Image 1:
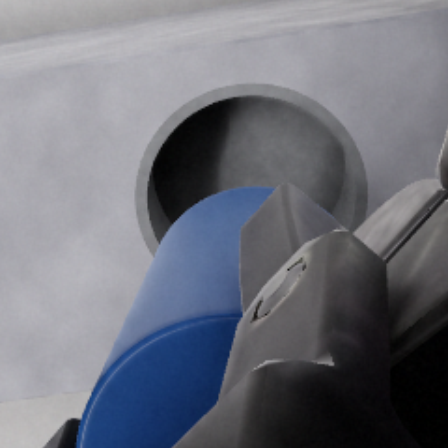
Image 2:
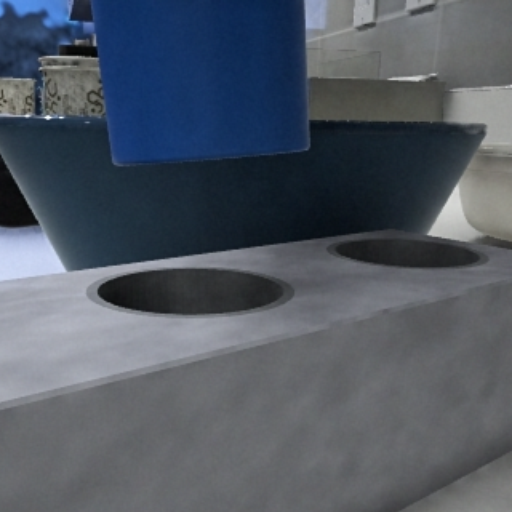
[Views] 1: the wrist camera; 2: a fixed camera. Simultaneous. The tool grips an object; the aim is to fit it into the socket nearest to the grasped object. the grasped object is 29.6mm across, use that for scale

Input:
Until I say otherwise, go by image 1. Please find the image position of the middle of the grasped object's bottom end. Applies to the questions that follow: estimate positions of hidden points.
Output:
(256, 291)
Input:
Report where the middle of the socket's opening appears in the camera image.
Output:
(251, 199)
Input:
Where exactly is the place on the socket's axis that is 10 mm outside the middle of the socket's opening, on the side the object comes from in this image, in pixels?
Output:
(252, 218)
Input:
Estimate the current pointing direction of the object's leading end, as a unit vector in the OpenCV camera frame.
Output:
[0.08, -0.28, 0.96]
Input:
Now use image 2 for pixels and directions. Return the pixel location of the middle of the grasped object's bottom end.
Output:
(211, 157)
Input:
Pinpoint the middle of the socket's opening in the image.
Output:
(191, 288)
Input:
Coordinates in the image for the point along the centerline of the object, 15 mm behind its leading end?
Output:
(202, 47)
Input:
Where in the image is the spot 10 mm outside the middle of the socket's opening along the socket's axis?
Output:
(190, 229)
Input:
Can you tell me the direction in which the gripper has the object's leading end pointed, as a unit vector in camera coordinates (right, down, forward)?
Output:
[0.08, 0.93, 0.35]
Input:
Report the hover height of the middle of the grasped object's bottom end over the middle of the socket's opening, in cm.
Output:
2.2
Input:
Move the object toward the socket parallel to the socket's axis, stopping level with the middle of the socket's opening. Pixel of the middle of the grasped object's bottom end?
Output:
(211, 297)
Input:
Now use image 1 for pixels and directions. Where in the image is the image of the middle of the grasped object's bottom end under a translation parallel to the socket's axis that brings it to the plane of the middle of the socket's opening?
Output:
(252, 242)
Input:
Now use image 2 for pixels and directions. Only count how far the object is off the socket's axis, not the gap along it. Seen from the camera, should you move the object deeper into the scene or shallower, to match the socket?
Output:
Deeper
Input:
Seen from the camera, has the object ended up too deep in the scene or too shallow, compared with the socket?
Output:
Too shallow
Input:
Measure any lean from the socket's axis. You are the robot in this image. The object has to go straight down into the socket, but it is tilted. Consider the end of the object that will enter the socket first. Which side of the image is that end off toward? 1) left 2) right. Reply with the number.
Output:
2
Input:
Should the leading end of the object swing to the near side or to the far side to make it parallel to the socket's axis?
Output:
far side
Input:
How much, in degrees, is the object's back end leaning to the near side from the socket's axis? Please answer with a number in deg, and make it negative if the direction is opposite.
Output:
-2.4
